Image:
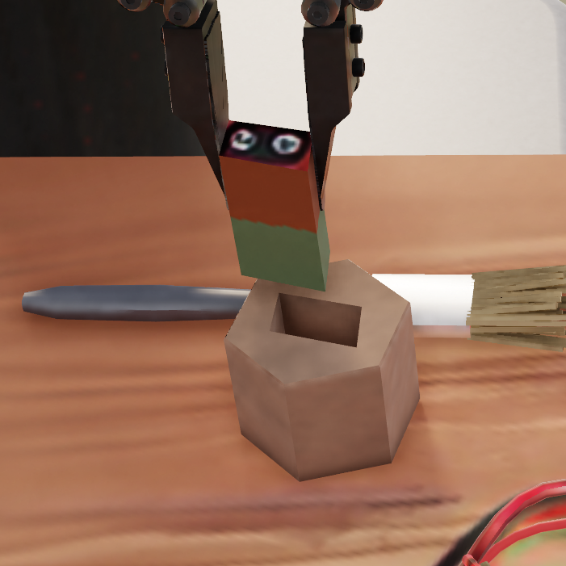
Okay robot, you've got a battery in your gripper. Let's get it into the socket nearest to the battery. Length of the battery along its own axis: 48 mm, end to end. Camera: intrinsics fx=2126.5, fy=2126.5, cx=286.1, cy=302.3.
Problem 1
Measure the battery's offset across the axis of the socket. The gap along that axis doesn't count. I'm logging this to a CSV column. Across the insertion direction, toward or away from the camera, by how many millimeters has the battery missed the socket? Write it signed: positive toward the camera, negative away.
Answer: -15
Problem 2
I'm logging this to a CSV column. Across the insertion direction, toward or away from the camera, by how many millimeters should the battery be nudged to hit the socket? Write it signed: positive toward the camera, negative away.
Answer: 15
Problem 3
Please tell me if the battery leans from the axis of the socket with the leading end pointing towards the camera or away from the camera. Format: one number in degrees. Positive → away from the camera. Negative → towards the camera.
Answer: +4
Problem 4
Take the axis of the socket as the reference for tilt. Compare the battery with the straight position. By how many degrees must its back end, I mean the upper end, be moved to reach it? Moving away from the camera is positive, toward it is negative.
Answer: +4°
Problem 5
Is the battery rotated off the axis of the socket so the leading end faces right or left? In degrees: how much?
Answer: 0°
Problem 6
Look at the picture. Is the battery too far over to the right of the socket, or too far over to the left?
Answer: left
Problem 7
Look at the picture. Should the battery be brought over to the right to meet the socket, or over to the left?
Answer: right
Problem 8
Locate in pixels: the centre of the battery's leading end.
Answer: (287, 264)
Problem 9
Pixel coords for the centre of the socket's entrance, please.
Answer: (317, 319)
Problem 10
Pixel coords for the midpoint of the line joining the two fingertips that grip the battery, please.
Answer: (276, 206)
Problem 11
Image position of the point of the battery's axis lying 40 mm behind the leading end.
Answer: (270, 164)
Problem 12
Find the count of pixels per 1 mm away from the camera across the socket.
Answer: 2.3
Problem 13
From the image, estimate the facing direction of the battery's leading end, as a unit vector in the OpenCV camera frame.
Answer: [0.12, 0.69, 0.72]
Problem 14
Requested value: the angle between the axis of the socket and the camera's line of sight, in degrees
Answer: 47°
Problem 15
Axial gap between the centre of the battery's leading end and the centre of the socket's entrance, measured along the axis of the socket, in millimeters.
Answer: 10 mm
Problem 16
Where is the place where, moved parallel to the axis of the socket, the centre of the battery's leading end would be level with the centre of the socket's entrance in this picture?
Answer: (290, 288)
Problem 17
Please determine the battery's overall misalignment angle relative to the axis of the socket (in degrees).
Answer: 4°
